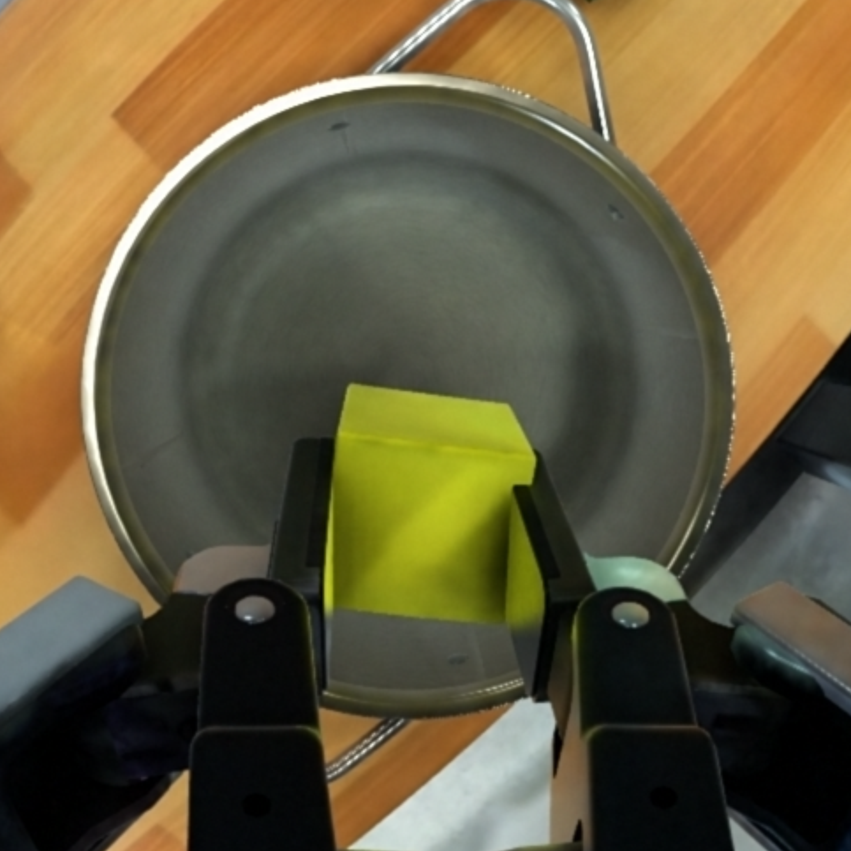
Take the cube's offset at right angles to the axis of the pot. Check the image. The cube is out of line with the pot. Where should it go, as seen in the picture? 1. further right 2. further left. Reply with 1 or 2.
2

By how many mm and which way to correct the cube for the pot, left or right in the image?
2 mm left

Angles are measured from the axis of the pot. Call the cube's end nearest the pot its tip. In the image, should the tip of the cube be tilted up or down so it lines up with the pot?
down

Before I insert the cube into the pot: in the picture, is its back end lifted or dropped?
Dropped

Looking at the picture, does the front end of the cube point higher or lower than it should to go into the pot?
higher

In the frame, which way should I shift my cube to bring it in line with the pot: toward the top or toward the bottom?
top

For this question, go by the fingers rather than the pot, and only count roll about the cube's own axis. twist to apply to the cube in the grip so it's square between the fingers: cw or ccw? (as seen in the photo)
ccw

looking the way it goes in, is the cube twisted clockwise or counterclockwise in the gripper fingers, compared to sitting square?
clockwise

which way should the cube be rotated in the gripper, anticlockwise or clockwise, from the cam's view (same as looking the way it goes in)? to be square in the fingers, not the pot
anticlockwise
